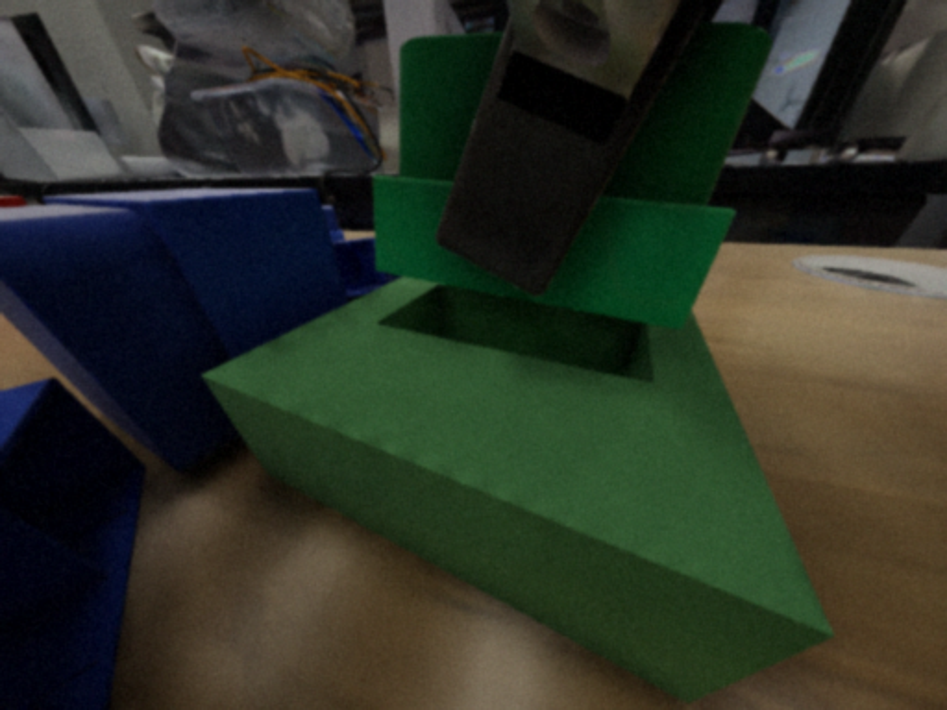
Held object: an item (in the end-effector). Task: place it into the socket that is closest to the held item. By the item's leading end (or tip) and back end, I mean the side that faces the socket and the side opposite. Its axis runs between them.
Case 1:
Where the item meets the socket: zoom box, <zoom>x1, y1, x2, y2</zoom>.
<zoom>290, 0, 800, 510</zoom>
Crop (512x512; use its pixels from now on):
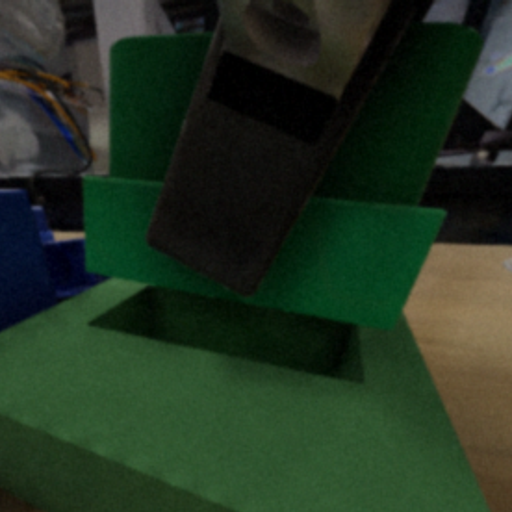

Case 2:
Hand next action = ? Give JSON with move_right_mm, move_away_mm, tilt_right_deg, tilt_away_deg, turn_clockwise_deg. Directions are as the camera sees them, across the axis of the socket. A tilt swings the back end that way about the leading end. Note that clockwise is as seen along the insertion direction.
{"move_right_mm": -1.8, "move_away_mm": 0.9, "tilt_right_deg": -6, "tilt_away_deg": -8, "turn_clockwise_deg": 5}

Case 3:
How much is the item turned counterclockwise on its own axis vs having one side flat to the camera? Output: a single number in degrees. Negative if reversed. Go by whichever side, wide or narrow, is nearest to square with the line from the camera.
-9
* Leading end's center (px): (232, 284)
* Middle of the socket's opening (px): (222, 319)
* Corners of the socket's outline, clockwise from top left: (84, 324), (148, 284), (356, 313), (365, 385)
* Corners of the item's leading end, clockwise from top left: (83, 271), (145, 259), (358, 296), (394, 332)
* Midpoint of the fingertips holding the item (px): (221, 255)
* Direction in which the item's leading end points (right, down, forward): [-0.11, 0.89, 0.44]
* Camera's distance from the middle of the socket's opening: 7.8 cm
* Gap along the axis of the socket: 10 mm
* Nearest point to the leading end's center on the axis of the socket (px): (224, 283)
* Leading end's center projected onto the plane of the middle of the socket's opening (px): (229, 320)
